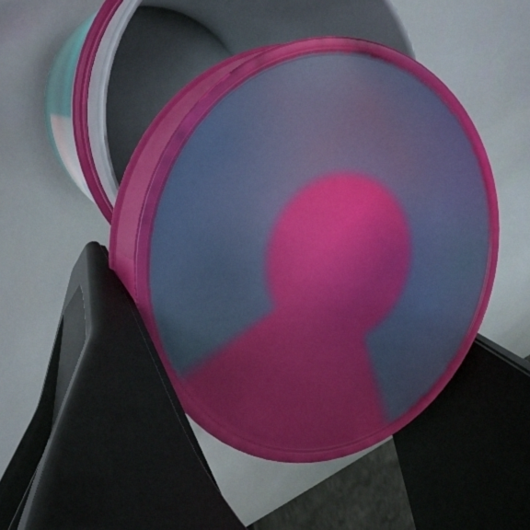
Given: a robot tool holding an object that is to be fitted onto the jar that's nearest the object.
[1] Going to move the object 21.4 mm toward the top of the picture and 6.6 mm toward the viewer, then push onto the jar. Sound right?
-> Not yet. Tilt the object's tail end 5 deg toward the bottom of the picture, pivoting on its leading end. Then make that move, and slide it straight on.

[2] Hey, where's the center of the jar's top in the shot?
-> (281, 125)

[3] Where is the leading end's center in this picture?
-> (306, 250)

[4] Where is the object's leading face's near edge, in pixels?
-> (112, 208)

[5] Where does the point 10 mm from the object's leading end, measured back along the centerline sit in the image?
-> (335, 258)

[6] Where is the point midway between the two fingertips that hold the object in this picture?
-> (250, 278)

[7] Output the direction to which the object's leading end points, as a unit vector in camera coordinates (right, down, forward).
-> [-0.45, -0.16, 0.88]

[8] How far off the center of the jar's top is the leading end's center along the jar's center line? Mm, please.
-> 10.4 mm

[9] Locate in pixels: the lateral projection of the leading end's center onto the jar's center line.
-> (307, 127)

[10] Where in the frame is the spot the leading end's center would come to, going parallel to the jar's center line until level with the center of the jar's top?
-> (281, 239)
